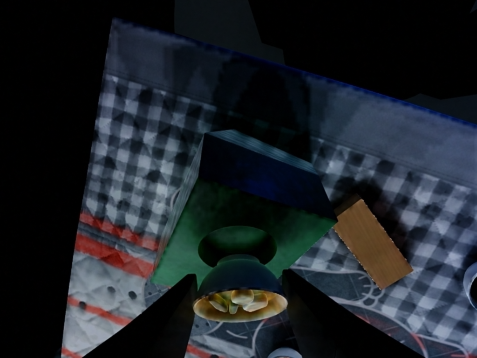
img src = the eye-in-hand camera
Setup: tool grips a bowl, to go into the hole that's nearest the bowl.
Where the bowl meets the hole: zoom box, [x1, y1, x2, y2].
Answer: [170, 200, 310, 340]
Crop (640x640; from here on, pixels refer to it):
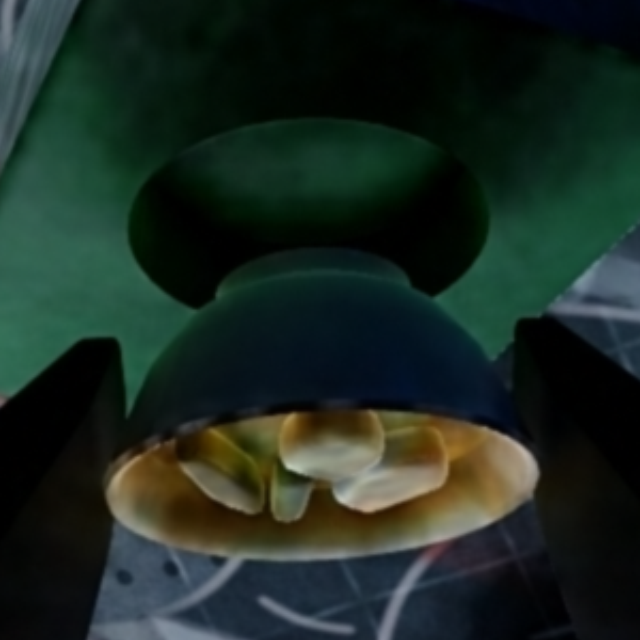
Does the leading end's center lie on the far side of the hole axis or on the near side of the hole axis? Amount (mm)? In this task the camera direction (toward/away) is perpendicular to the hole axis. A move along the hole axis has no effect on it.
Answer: 0 mm
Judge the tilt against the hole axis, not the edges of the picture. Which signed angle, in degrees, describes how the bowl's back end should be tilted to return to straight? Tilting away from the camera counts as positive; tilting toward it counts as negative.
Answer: -5°
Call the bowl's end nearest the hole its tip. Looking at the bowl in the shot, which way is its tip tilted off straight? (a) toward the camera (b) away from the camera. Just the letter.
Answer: a
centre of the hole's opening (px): (309, 234)
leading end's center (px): (313, 294)
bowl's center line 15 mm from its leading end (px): (321, 437)
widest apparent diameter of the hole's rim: 363 px
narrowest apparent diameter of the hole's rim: 210 px
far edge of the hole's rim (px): (312, 329)
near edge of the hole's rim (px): (305, 117)
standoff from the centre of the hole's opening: 7 mm
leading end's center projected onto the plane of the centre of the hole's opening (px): (311, 236)
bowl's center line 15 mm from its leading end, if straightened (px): (318, 432)
